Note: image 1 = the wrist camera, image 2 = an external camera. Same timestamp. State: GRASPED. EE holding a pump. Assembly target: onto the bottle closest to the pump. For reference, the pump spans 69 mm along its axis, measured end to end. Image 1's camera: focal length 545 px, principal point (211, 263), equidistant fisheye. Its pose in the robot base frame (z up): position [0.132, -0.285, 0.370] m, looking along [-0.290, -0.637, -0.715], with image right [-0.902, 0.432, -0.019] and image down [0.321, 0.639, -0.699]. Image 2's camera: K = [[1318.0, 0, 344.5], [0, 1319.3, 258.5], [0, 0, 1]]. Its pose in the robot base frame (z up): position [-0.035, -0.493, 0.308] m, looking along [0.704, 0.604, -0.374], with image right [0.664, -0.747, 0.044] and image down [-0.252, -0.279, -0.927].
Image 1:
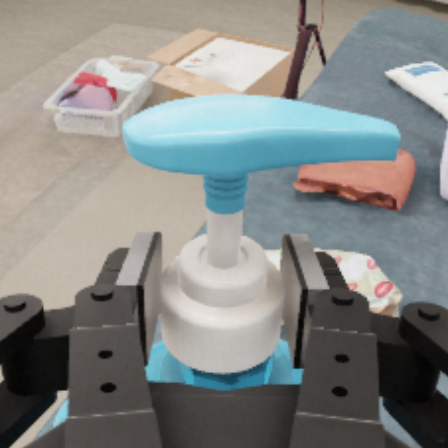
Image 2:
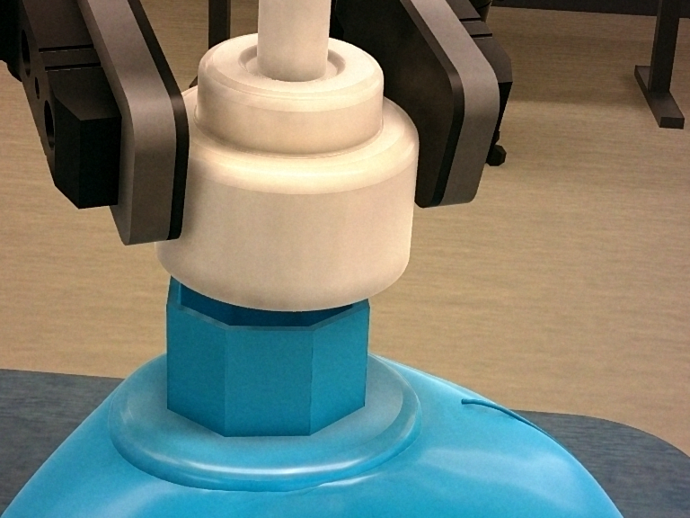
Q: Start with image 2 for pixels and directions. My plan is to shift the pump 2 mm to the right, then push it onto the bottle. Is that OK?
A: Not yet. That move goes the wrong way. Swing the pump's tail end 8 degrees further from the camera, pivoting on its leading end. Shift the pump 2 mm to the left. Then slide it straight on.
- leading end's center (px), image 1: (220, 328)
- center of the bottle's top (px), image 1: (226, 343)
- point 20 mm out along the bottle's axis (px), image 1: (227, 301)
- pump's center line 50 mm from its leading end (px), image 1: (225, 179)
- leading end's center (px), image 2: (282, 243)
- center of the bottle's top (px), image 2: (268, 288)
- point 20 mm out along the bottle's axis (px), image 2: (271, 153)
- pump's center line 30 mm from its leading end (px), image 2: (293, 39)
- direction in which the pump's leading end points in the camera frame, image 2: [-0.07, 0.86, 0.50]
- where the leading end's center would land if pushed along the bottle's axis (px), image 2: (281, 288)
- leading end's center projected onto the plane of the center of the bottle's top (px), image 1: (221, 342)
